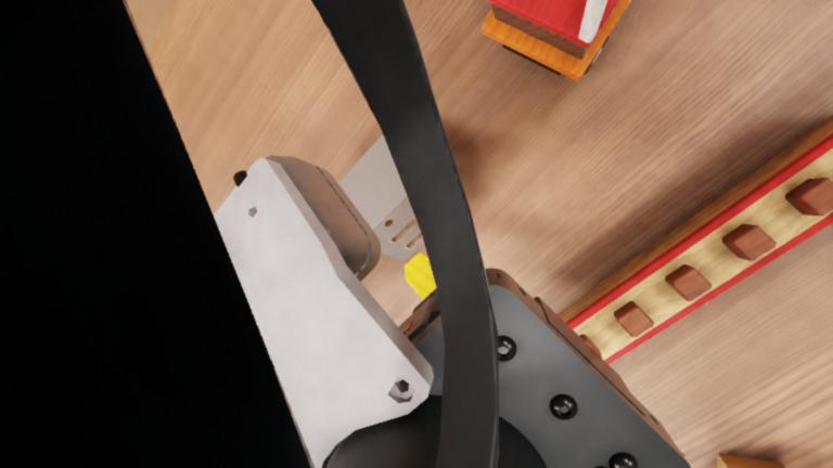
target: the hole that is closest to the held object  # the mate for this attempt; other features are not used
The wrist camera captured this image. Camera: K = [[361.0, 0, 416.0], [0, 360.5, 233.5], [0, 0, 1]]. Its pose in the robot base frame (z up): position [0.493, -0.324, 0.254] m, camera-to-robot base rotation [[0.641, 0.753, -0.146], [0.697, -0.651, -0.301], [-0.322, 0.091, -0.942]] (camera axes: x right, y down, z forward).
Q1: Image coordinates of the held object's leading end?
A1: (413, 259)

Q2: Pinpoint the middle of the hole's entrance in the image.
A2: (404, 230)

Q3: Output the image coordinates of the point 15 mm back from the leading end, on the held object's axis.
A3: (425, 278)

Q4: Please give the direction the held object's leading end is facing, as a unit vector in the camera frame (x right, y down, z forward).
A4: [-0.48, -0.67, 0.57]

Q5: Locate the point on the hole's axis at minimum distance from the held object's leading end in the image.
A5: (418, 256)

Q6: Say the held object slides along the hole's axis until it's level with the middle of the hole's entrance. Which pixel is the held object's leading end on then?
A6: (399, 233)

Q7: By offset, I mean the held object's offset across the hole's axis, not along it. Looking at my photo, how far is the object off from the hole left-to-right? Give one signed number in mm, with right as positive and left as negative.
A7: -4 mm

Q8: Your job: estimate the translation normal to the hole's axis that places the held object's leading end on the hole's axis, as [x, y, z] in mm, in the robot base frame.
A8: [0.7, 3.5, -1.2]

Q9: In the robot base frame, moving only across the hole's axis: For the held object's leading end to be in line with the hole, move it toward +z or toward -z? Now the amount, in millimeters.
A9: -z, 1 mm

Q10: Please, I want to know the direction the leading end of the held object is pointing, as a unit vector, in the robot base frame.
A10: [-0.89, -0.07, -0.44]

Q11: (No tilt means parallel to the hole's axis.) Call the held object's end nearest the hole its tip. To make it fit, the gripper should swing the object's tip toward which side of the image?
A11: Right

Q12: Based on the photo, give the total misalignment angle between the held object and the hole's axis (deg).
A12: 5°
